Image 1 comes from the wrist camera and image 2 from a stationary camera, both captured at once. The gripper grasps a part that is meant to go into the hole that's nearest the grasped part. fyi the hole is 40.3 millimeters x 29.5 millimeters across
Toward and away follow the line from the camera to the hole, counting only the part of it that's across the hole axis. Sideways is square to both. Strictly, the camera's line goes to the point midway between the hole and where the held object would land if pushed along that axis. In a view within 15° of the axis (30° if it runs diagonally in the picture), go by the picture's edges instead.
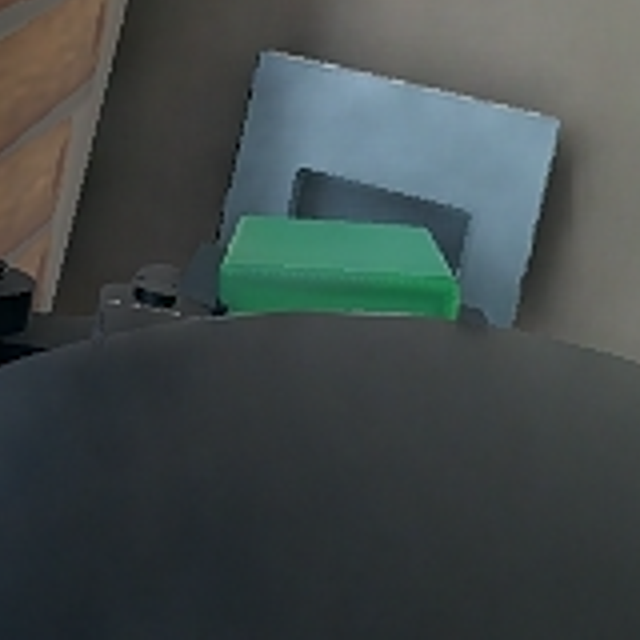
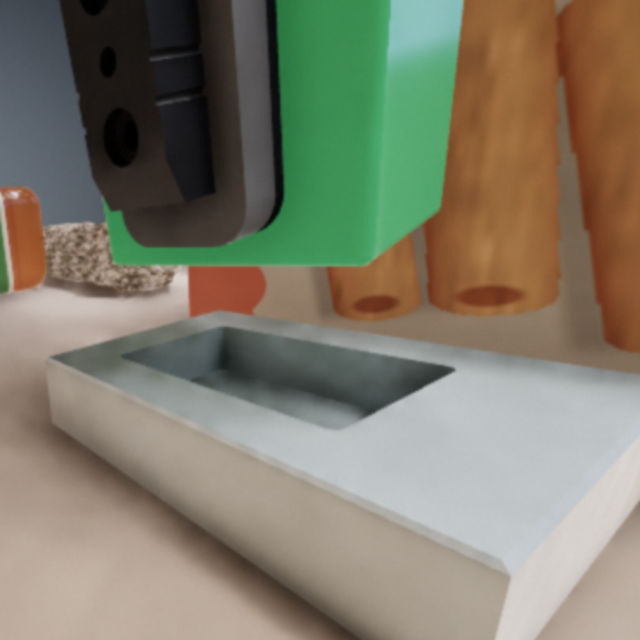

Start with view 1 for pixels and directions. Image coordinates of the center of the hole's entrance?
[356, 307]
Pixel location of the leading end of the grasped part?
[327, 349]
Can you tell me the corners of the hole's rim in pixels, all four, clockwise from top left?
[297, 166], [473, 210], [416, 449], [243, 400]
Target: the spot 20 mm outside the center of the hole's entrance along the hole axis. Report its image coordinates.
[343, 335]
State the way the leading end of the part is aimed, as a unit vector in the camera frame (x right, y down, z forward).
[0.04, -0.03, 1.00]
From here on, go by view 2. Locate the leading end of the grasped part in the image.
[258, 243]
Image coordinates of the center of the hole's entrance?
[262, 361]
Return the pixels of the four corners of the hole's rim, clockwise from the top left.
[117, 356], [223, 324], [459, 368], [339, 433]
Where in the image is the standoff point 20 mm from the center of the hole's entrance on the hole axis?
[267, 238]
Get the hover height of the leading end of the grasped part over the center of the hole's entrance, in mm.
19.0
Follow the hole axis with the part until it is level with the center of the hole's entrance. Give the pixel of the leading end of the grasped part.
[254, 355]
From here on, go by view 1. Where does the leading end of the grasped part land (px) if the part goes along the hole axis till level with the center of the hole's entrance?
[341, 321]
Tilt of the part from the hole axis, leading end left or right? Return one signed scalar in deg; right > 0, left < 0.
-7
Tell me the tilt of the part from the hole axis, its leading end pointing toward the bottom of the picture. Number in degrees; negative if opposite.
-1
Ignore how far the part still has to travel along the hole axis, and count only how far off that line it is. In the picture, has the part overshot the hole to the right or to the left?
It has overshot to the left.
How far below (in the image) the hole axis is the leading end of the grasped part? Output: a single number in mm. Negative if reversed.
+2.4
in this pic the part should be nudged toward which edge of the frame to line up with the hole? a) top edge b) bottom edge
a
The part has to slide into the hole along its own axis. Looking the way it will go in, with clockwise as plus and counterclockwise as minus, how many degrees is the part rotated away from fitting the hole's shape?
-10°
